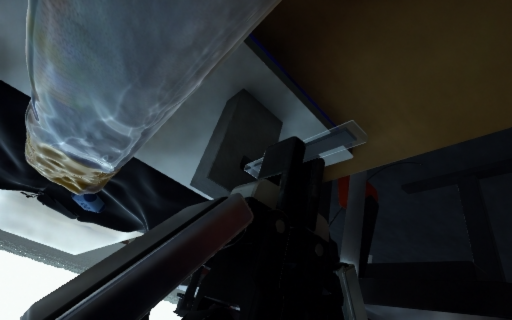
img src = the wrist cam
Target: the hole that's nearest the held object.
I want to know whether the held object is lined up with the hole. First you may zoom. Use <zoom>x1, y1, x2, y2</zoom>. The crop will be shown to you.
<zoom>200, 120, 300, 220</zoom>
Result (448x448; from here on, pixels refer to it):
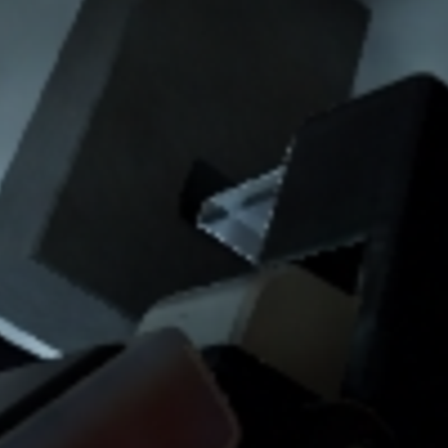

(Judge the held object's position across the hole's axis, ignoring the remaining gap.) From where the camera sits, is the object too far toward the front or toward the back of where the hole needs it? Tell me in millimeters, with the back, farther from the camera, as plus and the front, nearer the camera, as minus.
-2.4 mm

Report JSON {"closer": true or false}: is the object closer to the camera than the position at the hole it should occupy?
{"closer": true}

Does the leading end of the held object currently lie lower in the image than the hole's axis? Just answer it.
yes

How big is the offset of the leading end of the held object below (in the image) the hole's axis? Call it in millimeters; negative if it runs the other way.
1.9

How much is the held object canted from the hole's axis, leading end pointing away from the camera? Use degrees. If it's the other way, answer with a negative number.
0.7
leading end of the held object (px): [230, 234]
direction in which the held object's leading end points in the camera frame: [-0.65, 0.27, 0.71]
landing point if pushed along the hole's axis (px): [226, 235]
